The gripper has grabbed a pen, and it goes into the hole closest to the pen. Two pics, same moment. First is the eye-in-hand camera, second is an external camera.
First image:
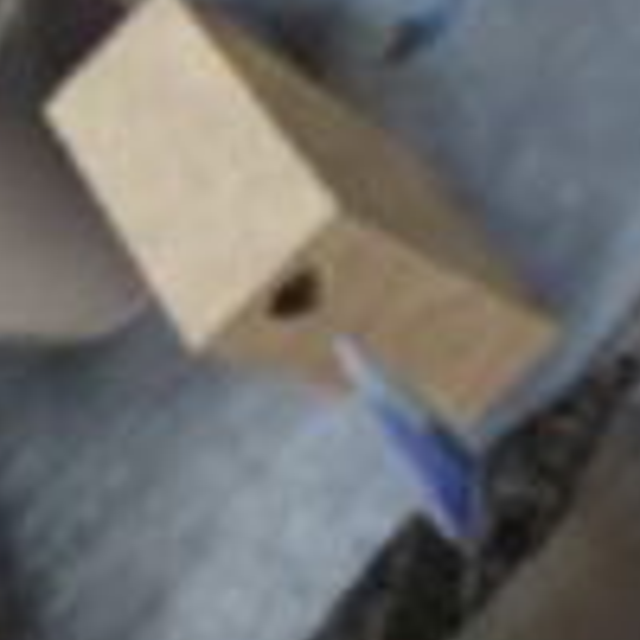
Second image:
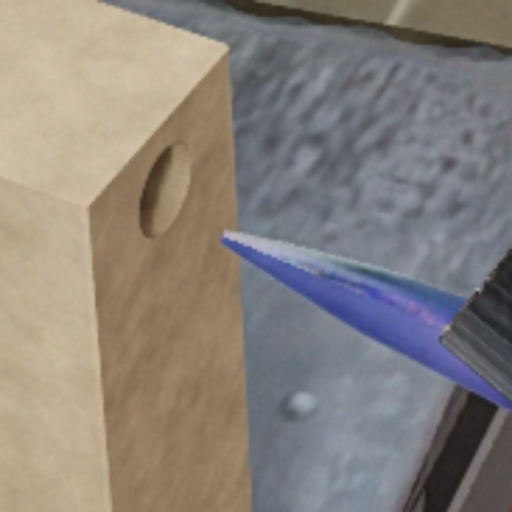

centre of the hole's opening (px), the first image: (302, 292)
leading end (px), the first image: (334, 334)
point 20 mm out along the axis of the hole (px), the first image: (376, 398)
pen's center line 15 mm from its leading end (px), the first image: (400, 414)
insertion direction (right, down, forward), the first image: [-0.57, -0.63, 0.53]
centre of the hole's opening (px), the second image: (165, 190)
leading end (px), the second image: (223, 236)
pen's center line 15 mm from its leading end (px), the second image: (355, 293)
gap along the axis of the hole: 6.9 mm
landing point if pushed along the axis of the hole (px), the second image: (163, 215)
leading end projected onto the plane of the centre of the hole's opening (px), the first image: (310, 299)
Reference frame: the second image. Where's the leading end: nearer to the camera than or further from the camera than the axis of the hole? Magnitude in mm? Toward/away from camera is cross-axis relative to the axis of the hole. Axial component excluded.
1.7 mm further
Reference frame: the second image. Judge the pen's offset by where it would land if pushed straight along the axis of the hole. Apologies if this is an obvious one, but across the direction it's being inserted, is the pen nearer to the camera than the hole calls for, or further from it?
further
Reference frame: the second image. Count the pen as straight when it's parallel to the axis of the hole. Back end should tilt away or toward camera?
toward
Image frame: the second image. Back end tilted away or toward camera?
away
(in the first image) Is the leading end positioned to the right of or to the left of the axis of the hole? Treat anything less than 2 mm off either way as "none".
none
